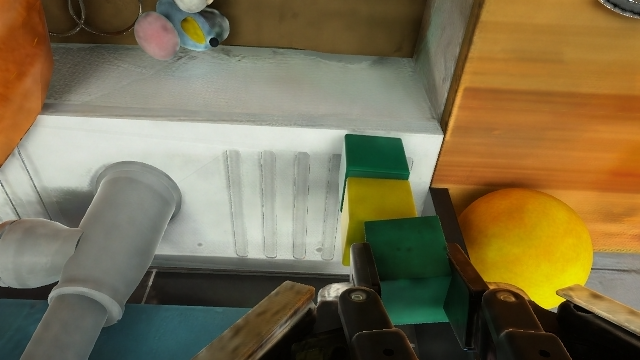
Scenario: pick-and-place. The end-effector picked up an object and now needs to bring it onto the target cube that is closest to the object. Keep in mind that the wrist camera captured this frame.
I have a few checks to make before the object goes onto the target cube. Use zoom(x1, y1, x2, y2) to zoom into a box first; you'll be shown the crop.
zoom(290, 140, 510, 360)
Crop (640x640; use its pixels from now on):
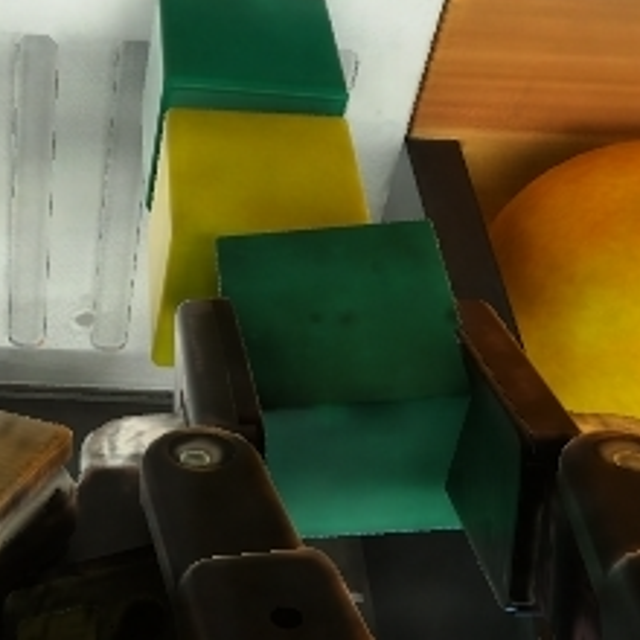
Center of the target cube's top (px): [259, 313]
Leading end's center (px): [323, 297]
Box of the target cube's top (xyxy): [151, 239, 378, 380]
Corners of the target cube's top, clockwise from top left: [172, 239], [378, 250], [337, 380], [151, 371]
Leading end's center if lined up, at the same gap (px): [260, 322]
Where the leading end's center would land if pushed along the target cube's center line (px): [321, 287]
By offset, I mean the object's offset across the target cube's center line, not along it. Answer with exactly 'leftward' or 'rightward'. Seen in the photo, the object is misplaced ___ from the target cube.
rightward
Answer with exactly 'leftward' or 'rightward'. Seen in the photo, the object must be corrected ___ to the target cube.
leftward
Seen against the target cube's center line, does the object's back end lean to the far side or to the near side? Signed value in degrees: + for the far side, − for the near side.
0
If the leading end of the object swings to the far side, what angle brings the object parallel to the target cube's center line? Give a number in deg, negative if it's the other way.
0
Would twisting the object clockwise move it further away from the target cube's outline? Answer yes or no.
No
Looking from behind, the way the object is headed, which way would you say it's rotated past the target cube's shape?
Counterclockwise.
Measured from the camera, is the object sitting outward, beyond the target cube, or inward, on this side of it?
Inward
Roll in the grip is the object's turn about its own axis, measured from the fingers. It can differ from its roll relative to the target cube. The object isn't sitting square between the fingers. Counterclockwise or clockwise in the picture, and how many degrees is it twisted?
Counterclockwise, 7°
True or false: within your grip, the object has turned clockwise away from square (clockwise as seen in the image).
False
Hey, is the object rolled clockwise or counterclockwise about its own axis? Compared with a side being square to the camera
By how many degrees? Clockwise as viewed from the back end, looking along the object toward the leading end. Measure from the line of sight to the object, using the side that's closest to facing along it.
6° clockwise
